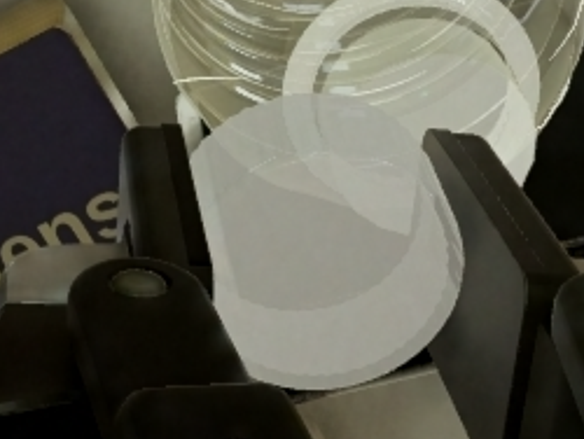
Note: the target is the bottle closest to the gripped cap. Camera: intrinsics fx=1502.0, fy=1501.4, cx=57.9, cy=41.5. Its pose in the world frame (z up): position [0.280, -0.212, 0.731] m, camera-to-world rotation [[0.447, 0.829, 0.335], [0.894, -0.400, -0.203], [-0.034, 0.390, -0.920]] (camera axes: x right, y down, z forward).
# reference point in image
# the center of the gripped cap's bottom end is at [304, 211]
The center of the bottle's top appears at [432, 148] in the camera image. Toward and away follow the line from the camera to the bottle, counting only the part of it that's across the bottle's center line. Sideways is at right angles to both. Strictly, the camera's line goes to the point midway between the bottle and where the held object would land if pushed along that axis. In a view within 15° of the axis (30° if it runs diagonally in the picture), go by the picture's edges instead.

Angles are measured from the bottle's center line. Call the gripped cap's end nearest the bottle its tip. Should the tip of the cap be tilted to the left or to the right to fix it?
The tip should be tilted to the right.
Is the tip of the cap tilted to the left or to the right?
The tip is tilted to the left.
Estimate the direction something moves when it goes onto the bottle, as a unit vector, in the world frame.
[0.00, 0.00, -1.00]
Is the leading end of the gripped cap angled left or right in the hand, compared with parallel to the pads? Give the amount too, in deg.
0°
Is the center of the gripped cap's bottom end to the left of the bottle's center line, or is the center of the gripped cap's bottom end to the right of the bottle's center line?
Left
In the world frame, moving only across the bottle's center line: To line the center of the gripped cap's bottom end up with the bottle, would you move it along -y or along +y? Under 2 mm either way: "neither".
+y
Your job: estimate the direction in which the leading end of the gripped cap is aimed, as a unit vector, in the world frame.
[-0.02, -0.03, -1.00]
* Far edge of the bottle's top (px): [459, 232]
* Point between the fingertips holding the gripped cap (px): [291, 209]
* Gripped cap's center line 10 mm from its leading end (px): [318, 260]
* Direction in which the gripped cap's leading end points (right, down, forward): [0.00, -0.40, 0.92]
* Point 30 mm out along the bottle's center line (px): [492, 286]
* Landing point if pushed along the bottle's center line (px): [290, 155]
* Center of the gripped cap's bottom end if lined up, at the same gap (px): [457, 204]
